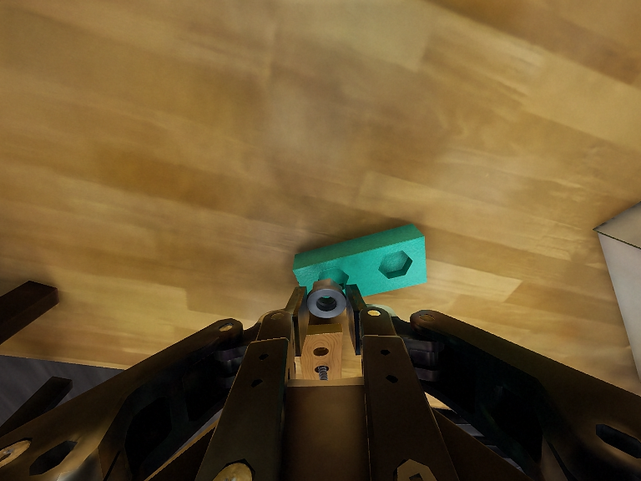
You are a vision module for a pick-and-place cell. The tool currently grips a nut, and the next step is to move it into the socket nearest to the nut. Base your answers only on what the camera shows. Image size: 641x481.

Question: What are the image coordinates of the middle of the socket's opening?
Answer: (332, 280)
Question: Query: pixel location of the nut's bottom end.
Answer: (326, 290)
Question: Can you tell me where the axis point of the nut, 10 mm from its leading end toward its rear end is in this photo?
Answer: (326, 301)
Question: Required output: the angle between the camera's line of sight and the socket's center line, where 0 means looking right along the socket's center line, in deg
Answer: 40
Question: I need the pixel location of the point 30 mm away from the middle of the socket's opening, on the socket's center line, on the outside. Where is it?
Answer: (336, 312)
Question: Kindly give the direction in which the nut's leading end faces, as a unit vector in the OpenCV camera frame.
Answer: [0.00, -0.48, 0.88]
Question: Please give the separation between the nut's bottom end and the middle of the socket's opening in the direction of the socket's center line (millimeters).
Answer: 17.6
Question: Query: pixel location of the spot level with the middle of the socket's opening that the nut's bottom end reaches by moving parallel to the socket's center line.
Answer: (325, 273)
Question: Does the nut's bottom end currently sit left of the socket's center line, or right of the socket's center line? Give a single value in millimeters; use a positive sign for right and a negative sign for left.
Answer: -5.1
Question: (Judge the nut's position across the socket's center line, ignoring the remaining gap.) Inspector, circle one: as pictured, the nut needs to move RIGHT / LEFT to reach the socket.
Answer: Right
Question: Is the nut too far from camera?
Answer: No
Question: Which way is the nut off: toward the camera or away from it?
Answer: Toward the camera, 7.1 mm.
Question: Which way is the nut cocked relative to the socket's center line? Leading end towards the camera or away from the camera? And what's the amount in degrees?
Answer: 1° away
